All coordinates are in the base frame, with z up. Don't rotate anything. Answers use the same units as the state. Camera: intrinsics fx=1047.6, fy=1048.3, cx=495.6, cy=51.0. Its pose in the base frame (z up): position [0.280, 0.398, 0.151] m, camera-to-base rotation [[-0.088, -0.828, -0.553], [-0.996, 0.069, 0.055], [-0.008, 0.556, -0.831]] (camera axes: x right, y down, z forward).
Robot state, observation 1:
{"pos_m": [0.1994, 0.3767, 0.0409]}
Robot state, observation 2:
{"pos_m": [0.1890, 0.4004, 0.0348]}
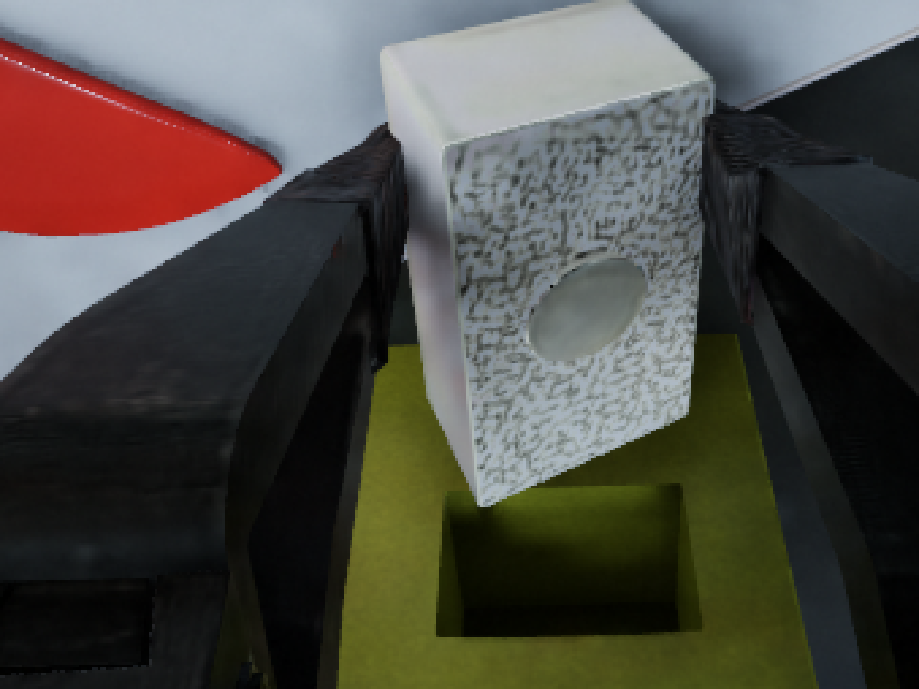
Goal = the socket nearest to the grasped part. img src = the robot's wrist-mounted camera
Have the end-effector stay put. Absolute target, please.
[0.1890, 0.4004, 0.0348]
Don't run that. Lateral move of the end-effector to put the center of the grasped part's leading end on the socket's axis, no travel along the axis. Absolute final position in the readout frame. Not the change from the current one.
[0.1890, 0.4001, 0.0543]
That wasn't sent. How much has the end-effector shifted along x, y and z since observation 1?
[-0.0104, 0.0237, -0.0061]
